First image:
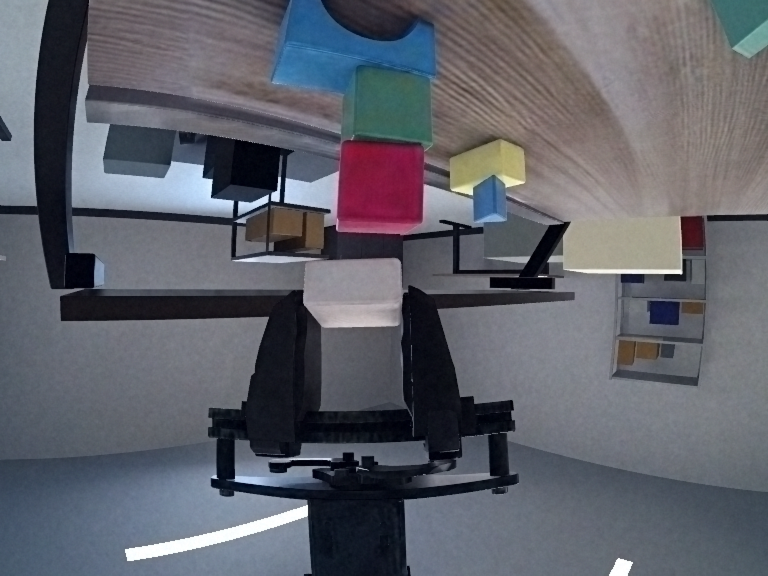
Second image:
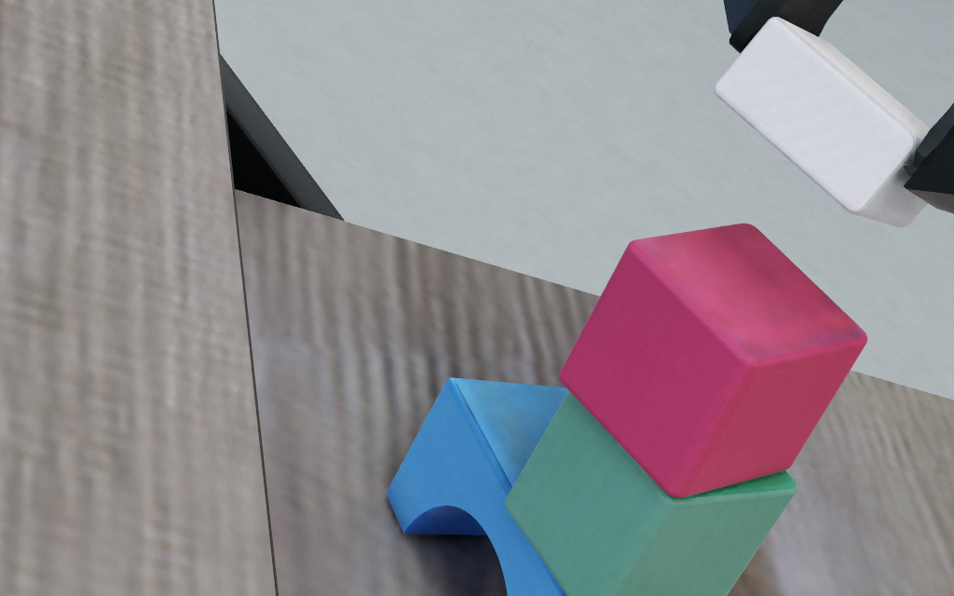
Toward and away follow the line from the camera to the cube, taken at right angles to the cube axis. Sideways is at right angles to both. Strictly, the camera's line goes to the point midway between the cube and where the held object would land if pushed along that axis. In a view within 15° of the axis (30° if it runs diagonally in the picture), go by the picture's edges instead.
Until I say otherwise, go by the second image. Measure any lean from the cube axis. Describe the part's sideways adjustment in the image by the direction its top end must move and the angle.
Left, 9°
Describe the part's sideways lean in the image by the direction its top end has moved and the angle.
Right, 9°
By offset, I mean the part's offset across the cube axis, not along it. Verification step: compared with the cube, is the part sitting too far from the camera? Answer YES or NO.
YES
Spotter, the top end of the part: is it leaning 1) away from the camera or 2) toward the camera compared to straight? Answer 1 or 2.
1
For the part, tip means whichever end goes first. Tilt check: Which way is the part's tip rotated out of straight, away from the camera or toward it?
The tip is rotated 19° toward the camera.
